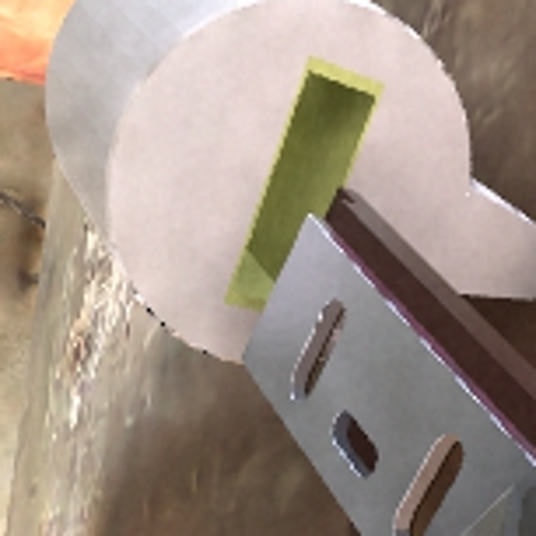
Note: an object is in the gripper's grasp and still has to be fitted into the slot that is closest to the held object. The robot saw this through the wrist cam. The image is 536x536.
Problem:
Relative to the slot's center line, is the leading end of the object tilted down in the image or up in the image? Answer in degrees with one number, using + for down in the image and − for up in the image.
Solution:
-6
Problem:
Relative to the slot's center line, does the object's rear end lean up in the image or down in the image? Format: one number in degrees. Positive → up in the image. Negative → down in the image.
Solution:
-6
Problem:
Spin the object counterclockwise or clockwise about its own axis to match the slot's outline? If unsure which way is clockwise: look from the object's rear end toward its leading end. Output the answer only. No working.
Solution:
Counterclockwise
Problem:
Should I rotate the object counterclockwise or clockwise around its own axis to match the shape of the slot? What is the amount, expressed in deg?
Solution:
Counterclockwise, 2°
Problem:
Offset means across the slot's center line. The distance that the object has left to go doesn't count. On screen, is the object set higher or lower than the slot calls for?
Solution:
lower
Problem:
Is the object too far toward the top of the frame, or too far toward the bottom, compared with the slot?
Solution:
Too far toward the bottom
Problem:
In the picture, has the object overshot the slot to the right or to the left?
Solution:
It has overshot to the left.
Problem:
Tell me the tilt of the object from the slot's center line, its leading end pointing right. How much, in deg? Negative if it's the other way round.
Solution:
-3
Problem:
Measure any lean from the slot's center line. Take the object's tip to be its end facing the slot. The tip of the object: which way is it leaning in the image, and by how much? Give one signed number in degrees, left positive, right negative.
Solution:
3°
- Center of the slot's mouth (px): (301, 195)
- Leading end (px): (296, 277)
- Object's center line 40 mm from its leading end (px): (468, 486)
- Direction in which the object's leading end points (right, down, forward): [-0.47, -0.58, 0.67]
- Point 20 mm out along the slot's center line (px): (364, 257)
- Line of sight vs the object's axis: 37°
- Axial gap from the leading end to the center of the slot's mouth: 10 mm
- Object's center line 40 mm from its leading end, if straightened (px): (449, 452)
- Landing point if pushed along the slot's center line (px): (267, 244)
